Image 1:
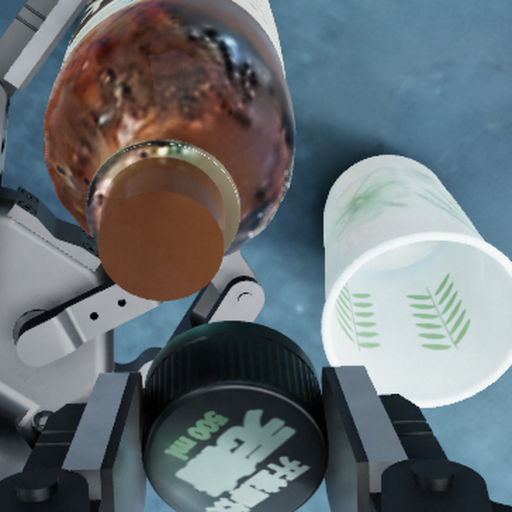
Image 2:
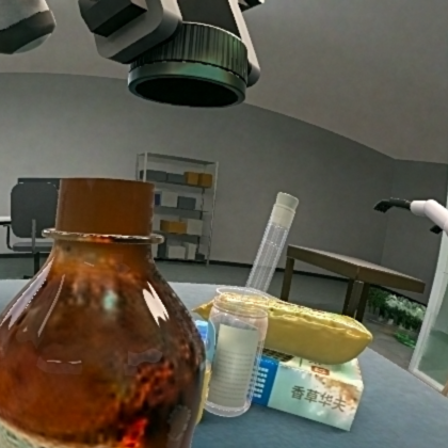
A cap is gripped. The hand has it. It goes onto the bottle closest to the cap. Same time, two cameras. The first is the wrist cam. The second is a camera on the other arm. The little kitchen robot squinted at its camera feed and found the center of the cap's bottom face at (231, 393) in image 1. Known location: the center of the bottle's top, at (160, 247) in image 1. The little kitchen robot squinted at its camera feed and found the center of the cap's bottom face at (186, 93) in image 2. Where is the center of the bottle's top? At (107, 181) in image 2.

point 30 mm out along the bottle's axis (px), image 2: (112, 76)
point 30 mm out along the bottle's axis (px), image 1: (148, 341)

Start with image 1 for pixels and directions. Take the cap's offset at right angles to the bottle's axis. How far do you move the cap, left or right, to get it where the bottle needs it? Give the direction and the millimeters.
14.8 mm left
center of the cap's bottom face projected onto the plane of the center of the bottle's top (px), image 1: (231, 305)
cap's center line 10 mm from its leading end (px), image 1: (232, 433)
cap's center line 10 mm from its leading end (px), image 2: (188, 61)

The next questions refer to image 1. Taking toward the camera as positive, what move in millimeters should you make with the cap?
12.4 mm

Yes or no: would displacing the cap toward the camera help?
Yes
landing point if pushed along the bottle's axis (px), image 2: (180, 187)

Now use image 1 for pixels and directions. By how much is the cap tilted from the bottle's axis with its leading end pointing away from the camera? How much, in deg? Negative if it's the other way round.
+1

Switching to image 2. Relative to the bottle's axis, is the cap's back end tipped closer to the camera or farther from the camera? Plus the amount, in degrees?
1° farther

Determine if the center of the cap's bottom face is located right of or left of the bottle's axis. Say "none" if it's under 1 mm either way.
right

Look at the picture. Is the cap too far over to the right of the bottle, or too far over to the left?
right
